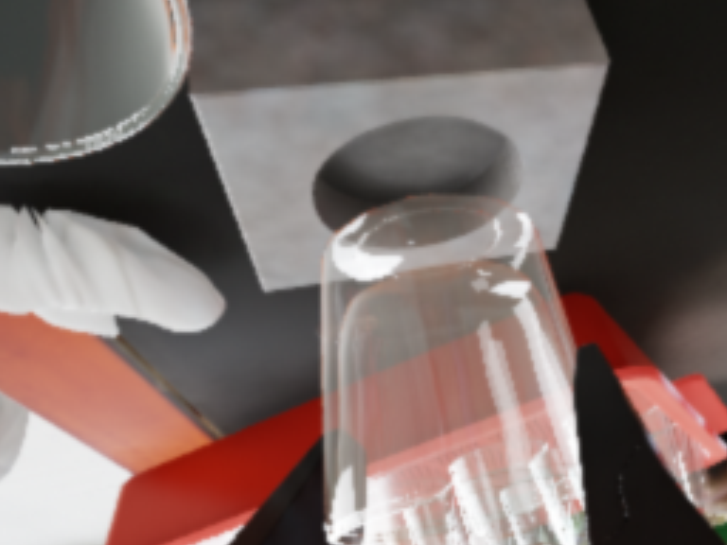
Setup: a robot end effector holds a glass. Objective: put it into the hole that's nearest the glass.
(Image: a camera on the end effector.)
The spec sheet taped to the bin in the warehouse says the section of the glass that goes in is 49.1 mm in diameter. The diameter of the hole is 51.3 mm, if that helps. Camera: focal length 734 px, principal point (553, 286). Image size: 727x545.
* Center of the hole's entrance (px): (421, 189)
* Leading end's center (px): (428, 242)
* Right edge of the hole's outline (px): (524, 169)
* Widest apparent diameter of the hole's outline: 214 px
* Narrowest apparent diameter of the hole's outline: 128 px
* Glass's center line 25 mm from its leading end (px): (448, 348)
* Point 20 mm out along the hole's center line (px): (436, 259)
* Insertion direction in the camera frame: [-0.26, -0.86, 0.45]
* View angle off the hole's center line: 54°
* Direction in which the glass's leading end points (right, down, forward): [-0.23, -0.90, 0.37]
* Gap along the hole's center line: 20.6 mm
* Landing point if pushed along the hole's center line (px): (412, 169)
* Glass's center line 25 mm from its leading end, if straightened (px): (450, 344)

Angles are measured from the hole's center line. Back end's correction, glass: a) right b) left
a

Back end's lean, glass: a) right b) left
b

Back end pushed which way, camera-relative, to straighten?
Toward the camera.

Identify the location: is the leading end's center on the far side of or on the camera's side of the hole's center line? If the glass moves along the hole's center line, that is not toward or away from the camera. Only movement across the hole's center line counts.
Camera's side

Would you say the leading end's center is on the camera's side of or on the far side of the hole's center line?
Camera's side
